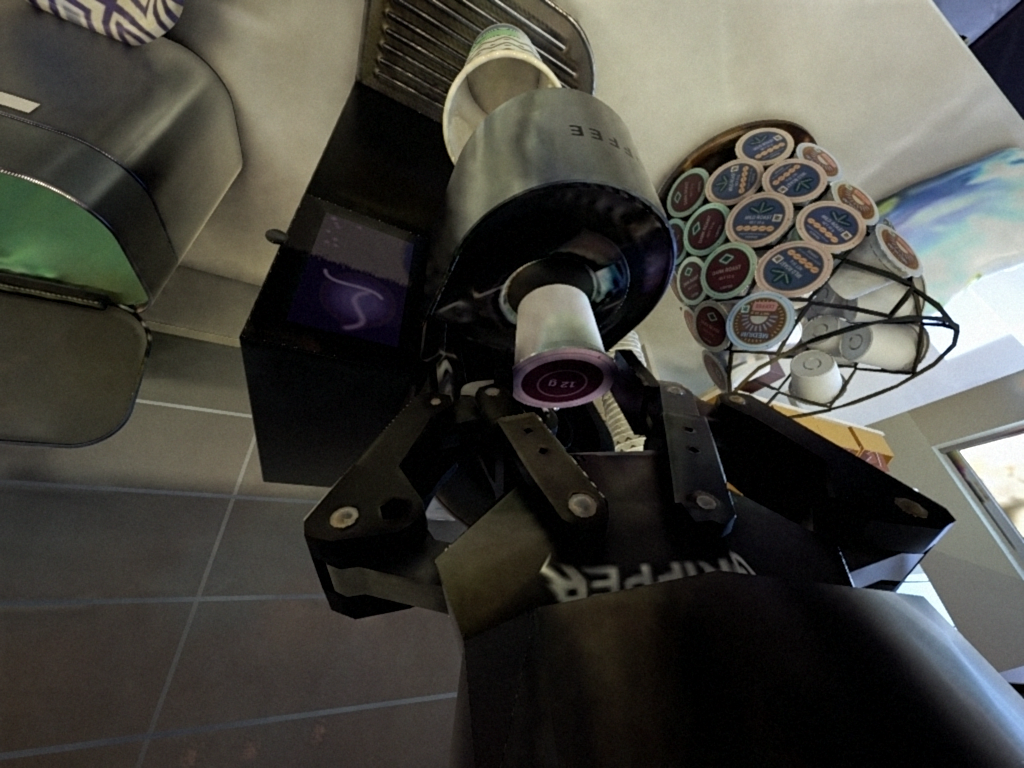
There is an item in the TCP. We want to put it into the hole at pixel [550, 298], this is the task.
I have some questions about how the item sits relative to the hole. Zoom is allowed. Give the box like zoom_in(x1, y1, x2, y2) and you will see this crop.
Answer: zoom_in(480, 180, 730, 430)
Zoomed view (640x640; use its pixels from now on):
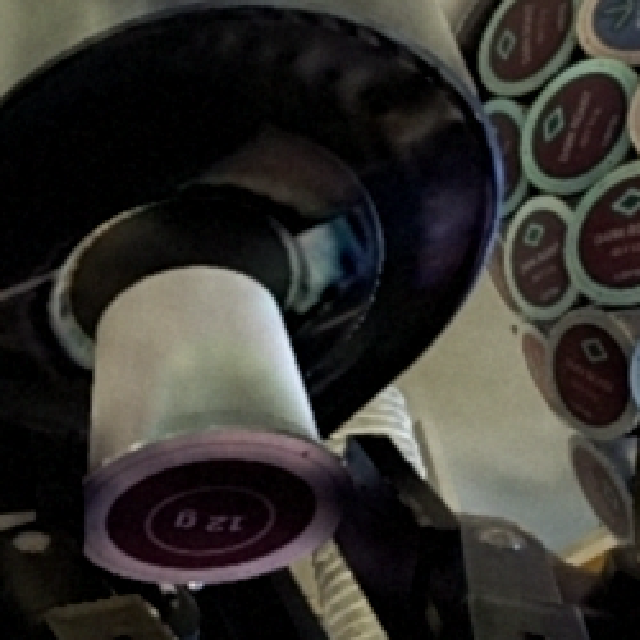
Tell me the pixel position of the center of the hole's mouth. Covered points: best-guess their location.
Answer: (181, 302)
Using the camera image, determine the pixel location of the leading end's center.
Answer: (187, 333)
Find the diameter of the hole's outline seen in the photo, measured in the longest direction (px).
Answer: 257
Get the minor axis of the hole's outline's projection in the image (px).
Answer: 182
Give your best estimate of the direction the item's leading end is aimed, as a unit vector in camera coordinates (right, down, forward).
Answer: [-0.03, -0.85, 0.52]
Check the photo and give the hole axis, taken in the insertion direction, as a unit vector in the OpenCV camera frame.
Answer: [-0.04, -0.85, 0.53]
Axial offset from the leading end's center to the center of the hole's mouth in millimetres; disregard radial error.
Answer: 14.4 mm
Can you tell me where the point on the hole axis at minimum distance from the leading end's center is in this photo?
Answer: (188, 352)
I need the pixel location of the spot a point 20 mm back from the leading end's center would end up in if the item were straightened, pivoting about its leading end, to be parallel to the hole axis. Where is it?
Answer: (198, 410)
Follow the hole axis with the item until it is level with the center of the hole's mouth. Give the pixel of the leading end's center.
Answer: (180, 282)
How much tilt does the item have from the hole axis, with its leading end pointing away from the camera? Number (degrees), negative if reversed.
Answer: -0.4
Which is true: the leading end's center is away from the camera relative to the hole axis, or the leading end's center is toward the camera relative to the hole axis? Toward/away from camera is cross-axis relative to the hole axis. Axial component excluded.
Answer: Toward
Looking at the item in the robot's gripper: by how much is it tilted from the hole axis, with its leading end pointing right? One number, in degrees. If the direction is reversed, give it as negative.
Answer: +0.6
